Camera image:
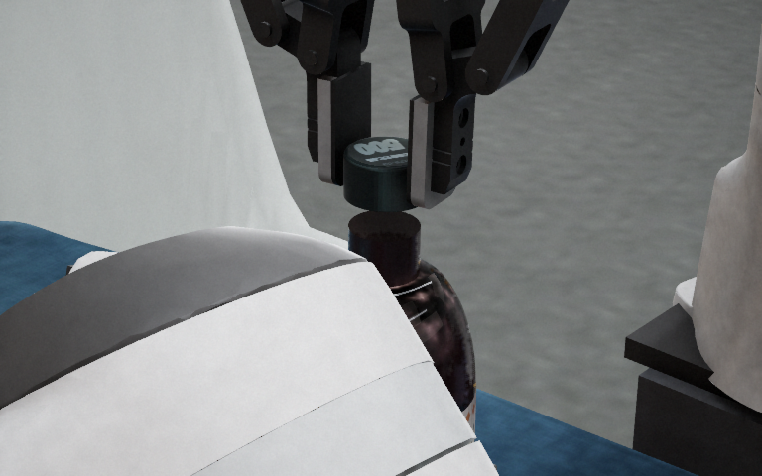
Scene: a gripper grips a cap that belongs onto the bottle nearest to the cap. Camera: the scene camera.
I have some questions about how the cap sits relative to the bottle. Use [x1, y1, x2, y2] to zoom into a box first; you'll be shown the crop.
[290, 110, 450, 270]
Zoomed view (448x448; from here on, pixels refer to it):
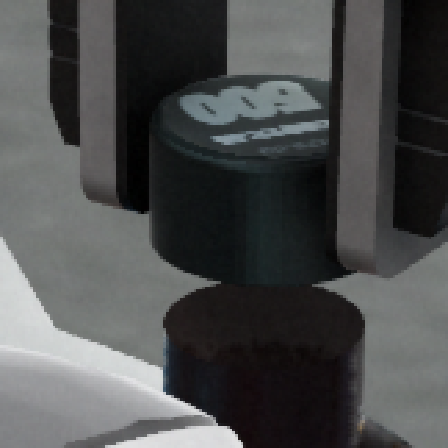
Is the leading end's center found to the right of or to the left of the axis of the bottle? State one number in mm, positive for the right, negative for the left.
0.4
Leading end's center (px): [268, 239]
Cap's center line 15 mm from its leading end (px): [270, 120]
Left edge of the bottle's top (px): [162, 321]
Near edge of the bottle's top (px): [263, 368]
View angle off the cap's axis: 66.2 deg
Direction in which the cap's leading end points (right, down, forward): [-0.01, 0.91, 0.42]
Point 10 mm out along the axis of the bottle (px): [265, 246]
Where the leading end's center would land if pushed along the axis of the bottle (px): [267, 320]
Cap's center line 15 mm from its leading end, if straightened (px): [270, 121]
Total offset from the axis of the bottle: 0.6 mm
